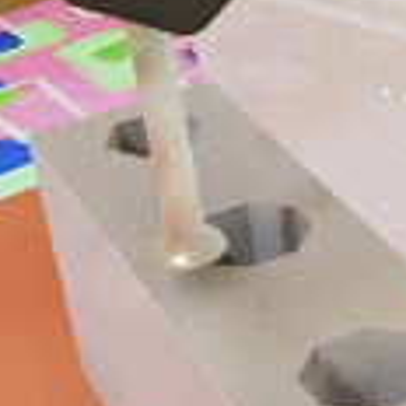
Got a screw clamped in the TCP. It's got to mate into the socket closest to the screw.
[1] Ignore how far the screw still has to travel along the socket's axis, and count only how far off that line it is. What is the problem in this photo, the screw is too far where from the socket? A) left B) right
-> A
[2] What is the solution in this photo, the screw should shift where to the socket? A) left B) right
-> B
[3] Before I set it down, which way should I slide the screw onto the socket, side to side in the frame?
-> Right
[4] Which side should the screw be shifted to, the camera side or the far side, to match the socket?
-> The far side, 6.7 mm.
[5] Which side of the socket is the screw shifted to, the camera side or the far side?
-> The camera side, 6.7 mm.
